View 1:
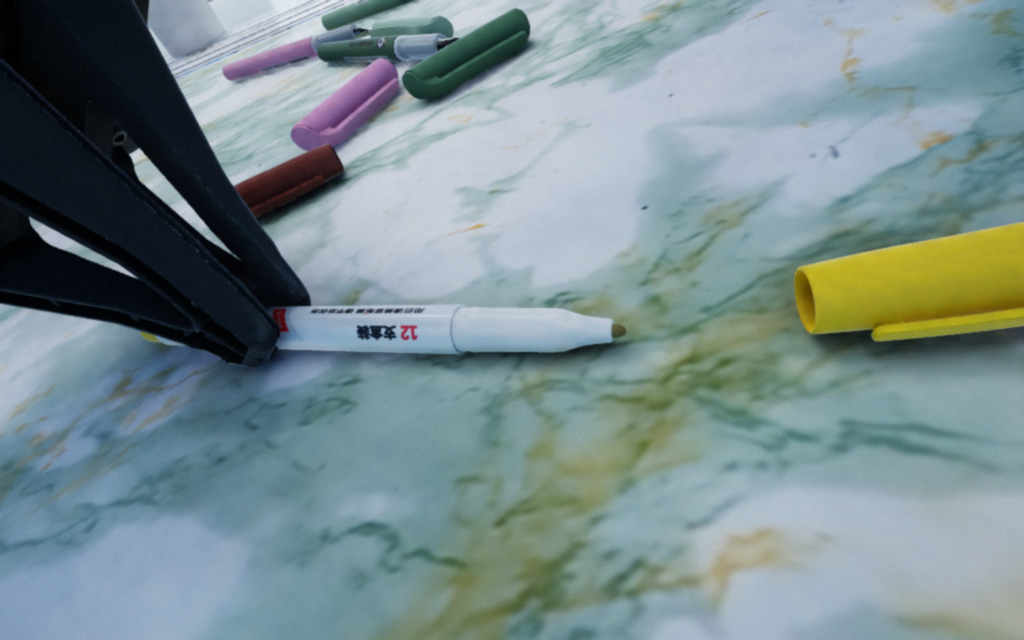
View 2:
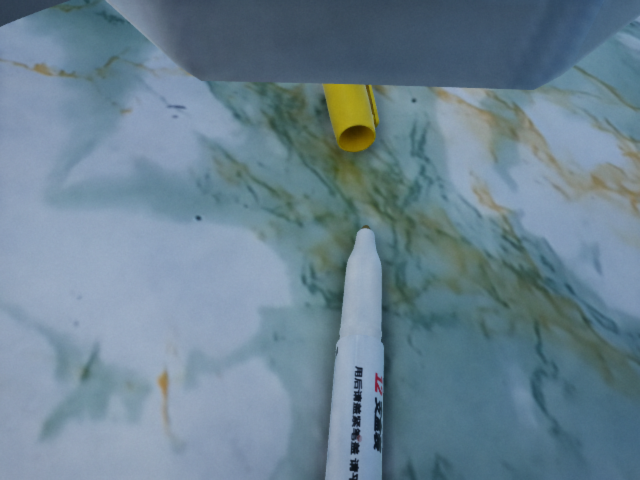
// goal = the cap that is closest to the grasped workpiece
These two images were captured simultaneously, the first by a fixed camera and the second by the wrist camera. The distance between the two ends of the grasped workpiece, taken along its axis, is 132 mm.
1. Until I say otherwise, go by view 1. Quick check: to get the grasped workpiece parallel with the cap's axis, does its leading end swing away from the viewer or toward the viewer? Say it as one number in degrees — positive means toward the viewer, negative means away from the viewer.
-8

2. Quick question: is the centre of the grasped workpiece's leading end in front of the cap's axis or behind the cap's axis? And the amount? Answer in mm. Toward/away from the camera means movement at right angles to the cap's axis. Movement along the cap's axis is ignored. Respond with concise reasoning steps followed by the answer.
View 1: leading end at (626, 330), cap at (804, 300)
View 2: leading end at (366, 225), cap at (356, 138)
Let g be the gap along the axis, d the offset away from view 1's camera, and s the offset downward in view 1
s ≈ 0.3 mm
In view 1 it looks 27.3 mm out along the axis: 0.97 g + 0.25 d = 27.3
In view 2 it looks -2.6 mm across the axis (right is positive): -0.87 d + 0.48 s = -2.6
Solving: g = 27.3 mm, d = 3.2 mm
=> Behind, 3.2 mm

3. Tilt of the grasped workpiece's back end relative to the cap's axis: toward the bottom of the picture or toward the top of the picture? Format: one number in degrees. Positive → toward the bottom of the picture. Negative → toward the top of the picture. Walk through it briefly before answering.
Leading end at (626, 330)
50 mm back along its center line: (392, 328)
If it were straight, that would be at (375, 370)
The difference has a component of 39.3 px toward the top of the picture
At about 4.8 px/mm, that's 39.3 / 4.8 = 8.2 mm
Its back end leans asin(8.2 / 50) = 9° that way, so its leading end points toward the bottom of the picture
=> -9
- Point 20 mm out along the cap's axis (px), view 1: (670, 321)
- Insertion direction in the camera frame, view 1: [0.95, -0.16, -0.27]
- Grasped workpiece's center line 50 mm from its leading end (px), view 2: (356, 426)
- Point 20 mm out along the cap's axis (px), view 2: (369, 195)
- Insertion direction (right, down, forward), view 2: [-0.13, -0.80, 0.58]
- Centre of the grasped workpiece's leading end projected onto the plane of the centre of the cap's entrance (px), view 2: (348, 145)
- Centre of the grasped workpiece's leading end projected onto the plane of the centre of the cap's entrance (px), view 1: (799, 303)

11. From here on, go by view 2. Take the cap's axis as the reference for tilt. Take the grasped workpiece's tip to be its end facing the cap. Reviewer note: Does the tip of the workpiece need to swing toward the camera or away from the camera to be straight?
The tip needs to swing 4° toward the camera.

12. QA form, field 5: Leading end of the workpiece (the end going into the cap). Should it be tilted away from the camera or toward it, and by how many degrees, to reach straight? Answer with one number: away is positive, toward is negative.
-4°
